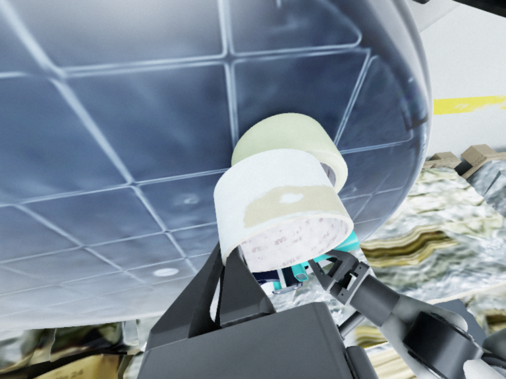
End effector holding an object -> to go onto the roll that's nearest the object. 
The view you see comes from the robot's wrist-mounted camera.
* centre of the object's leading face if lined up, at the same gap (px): [295, 197]
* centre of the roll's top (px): [293, 193]
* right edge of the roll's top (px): [349, 173]
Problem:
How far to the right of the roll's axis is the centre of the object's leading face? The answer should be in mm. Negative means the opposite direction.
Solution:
-18
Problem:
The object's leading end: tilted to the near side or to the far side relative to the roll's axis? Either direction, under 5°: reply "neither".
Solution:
neither
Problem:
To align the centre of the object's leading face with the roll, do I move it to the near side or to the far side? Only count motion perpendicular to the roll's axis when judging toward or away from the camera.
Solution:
far side
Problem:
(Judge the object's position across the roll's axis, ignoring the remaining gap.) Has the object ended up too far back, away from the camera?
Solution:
No
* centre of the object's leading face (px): [268, 190]
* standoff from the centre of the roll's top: 5 mm
